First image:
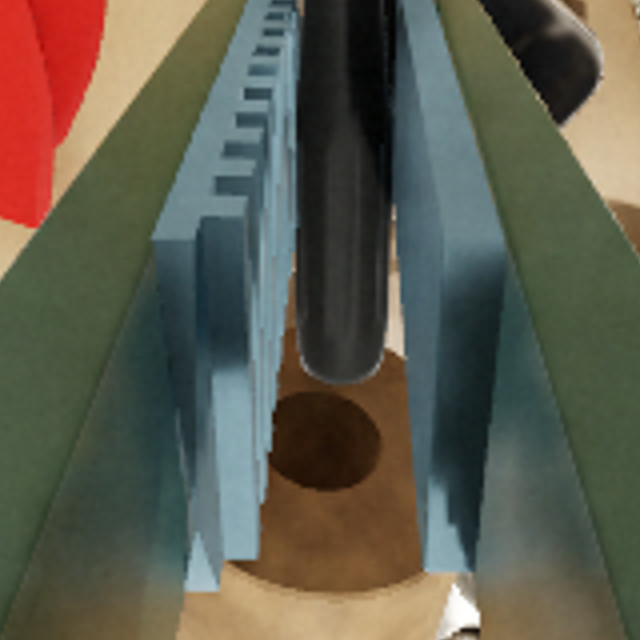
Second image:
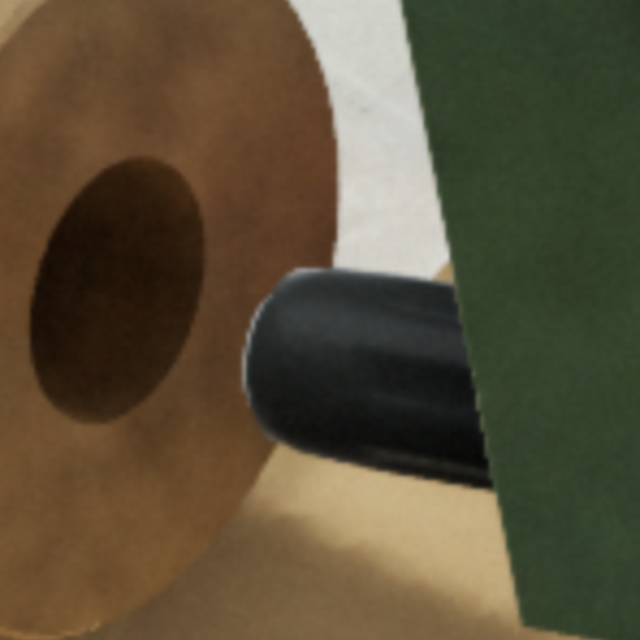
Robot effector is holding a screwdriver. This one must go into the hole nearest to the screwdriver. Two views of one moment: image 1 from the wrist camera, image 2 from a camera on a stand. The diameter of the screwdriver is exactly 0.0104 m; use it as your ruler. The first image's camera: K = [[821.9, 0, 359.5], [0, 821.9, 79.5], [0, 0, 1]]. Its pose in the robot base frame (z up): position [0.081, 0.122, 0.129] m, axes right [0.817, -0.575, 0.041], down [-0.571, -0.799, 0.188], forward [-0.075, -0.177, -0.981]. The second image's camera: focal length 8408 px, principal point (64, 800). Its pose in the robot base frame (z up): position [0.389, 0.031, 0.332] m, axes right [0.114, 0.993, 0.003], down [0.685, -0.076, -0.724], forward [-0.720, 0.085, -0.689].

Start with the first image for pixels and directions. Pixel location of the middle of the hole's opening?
(320, 437)
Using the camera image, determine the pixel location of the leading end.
(341, 362)
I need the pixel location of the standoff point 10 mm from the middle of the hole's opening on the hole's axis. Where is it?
(335, 371)
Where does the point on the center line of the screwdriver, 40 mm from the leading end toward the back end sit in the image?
(341, 29)
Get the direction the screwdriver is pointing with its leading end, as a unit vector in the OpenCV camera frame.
[-0.01, 0.92, 0.39]
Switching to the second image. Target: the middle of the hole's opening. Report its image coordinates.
(118, 291)
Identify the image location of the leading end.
(274, 352)
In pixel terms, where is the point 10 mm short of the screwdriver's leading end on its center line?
(441, 381)
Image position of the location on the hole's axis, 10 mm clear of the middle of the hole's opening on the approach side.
(263, 335)
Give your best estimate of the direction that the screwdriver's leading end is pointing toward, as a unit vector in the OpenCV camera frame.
[-0.86, -0.17, 0.48]
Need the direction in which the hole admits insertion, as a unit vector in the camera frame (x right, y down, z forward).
[-0.77, -0.27, 0.58]
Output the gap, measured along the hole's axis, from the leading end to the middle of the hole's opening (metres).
0.0111 m
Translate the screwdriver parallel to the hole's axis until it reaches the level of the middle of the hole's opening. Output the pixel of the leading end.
(113, 303)
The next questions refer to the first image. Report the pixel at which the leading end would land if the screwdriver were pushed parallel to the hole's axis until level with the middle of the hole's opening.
(325, 435)
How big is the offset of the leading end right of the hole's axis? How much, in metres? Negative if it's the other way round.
0.0005
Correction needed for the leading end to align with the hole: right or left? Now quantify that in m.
Left, 0.0005 m
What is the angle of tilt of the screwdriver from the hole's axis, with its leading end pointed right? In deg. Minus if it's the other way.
10
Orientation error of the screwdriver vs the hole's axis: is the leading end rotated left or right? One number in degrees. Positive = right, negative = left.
10
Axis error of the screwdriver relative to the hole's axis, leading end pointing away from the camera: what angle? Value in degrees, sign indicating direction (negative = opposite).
1
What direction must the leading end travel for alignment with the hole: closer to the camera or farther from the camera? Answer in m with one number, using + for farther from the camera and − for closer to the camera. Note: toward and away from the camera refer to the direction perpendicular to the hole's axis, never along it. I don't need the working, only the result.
-0.0005
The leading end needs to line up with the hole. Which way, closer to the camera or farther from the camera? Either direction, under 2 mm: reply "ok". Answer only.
ok
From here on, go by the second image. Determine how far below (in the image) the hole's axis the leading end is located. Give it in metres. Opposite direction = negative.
0.0007
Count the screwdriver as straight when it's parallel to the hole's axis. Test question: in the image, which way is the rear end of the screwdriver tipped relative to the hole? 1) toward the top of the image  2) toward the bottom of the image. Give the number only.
1
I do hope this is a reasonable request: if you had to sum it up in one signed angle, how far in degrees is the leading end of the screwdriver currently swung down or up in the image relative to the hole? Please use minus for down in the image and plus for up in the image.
-7°
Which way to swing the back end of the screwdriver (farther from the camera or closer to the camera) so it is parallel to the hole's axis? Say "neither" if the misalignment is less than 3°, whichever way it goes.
Closer
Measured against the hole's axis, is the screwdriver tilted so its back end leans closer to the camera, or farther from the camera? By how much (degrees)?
Farther, 7°
